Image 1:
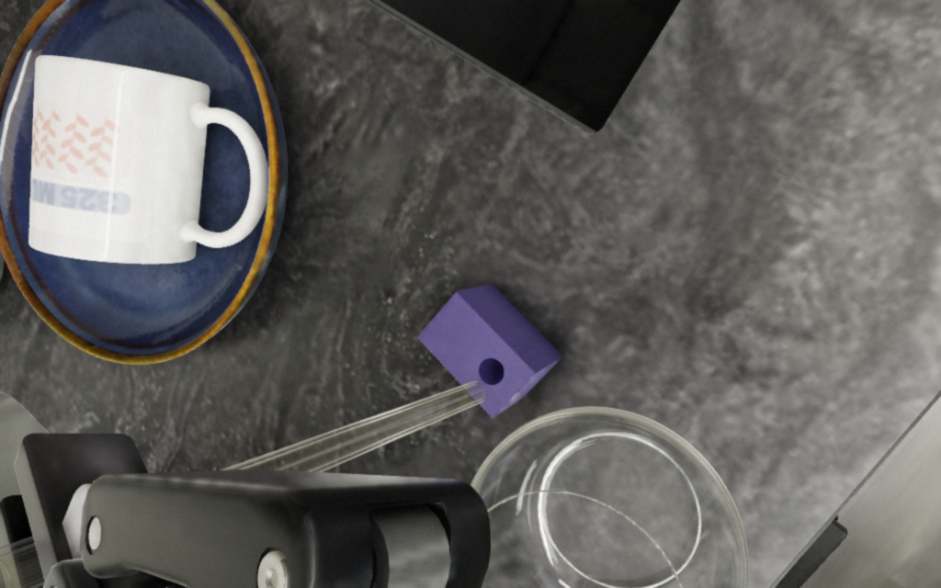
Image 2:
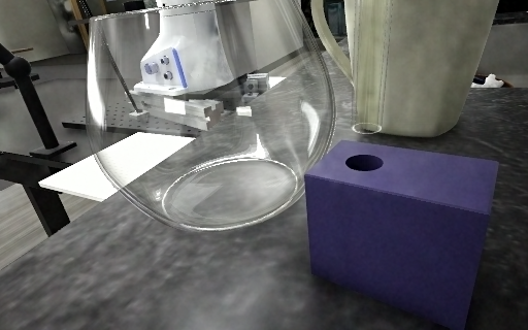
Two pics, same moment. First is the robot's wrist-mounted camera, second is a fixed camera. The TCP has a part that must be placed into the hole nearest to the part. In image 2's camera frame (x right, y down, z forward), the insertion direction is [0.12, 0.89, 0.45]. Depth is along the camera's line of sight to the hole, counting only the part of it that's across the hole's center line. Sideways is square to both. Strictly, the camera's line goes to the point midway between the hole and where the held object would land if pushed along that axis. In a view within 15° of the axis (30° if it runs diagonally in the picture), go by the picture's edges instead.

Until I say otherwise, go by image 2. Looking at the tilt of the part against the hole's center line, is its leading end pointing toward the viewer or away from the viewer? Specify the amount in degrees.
away, 3°
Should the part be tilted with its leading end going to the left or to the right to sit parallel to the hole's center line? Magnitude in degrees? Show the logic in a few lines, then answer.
Leading end at [366, 128]
30 mm back along its center line: [371, 35]
If it were straight, that would be at [367, 35]
The difference has a component of 3.7 px to the right
At about 3.5 px/mm, that's 3.7 / 3.5 = 1.1 mm
Its back end leans asin(1.1 / 30) = 2° that way, so its leading end points to the left
Final answer: right, 2°
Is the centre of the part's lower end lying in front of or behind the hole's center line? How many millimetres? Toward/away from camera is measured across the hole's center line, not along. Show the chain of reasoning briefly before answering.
Image 2: leading end at [366, 128], hole at [364, 162]
Image 1: leading end at [475, 392], hole at [491, 371]
Let g be the gap along the axis, d the offset away from image 2's camera, and s the offset to the right in image 2
s ≈ 0.4 mm
In image 2 it looks 11.8 mm out along the axis: 0.89 g + 0.46 d = 11.8
In image 1 it looks 5.0 mm across the axis (down is positive): 0.61 d - 0.79 s = 5.0
Solving: g = 8.8 mm, d = 8.7 mm
Final answer: behind, 8.7 mm
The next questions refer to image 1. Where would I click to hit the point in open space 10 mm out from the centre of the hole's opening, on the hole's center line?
[482, 375]
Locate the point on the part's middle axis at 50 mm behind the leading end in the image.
[422, 413]
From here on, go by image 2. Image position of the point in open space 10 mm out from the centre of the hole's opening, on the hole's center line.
[364, 134]
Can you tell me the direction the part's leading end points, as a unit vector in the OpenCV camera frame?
[0.10, 0.86, 0.50]
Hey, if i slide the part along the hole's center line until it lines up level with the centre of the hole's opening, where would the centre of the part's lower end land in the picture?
[365, 151]
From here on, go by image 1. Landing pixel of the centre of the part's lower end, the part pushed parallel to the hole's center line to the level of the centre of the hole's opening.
[483, 388]
